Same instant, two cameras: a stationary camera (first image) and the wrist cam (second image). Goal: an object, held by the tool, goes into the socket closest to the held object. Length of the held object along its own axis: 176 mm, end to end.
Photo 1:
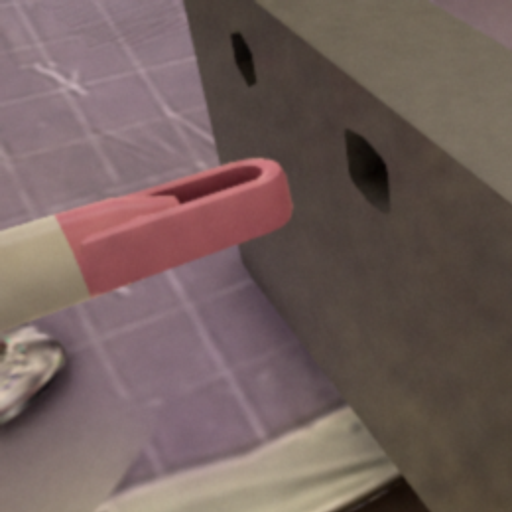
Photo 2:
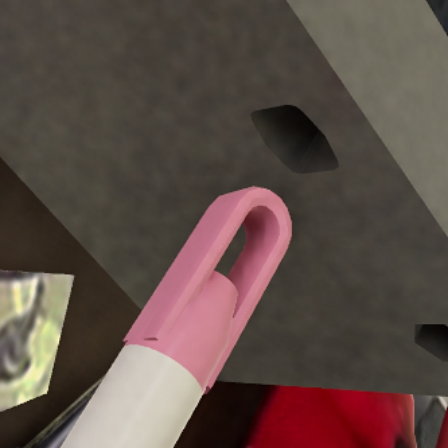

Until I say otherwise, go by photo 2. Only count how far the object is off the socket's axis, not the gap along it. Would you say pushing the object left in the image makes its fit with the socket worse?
No
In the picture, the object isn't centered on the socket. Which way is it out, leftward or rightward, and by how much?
Rightward, 1 mm
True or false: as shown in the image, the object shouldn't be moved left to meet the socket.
False
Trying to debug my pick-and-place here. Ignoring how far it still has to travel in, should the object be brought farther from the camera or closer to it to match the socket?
Farther
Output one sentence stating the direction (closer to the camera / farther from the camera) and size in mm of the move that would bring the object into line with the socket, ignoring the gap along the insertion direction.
Move it 2 mm farther from the camera.
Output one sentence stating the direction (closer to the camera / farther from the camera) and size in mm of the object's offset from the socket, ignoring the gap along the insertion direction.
The object is 2 mm closer to the camera.
